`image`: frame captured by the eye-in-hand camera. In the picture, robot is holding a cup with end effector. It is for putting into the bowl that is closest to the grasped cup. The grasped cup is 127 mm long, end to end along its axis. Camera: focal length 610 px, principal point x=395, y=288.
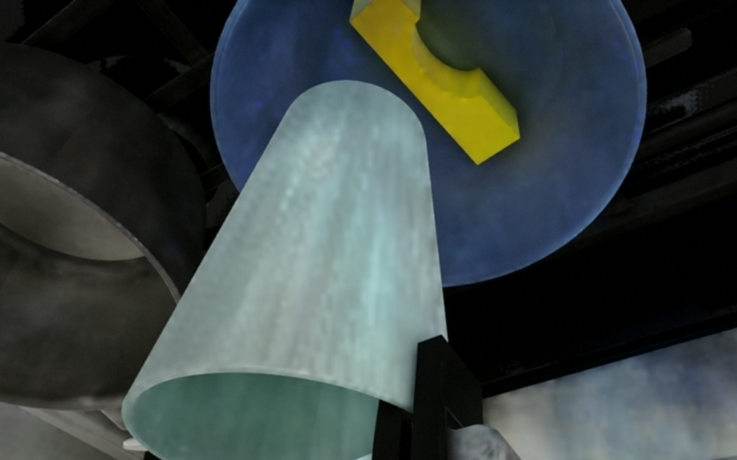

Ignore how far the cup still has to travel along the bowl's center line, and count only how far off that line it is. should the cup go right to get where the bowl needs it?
yes
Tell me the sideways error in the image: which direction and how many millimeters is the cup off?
Left, 27 mm
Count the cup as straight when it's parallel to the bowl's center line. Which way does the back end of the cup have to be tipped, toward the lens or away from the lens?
Toward the lens
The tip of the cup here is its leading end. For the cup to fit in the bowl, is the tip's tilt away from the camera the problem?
No
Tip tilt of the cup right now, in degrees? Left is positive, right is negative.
-2°
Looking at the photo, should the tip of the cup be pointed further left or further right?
It should be pointed further left.
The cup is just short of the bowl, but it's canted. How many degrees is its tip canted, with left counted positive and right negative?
-2°
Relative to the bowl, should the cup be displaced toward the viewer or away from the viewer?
Away from the viewer
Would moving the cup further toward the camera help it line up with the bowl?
No
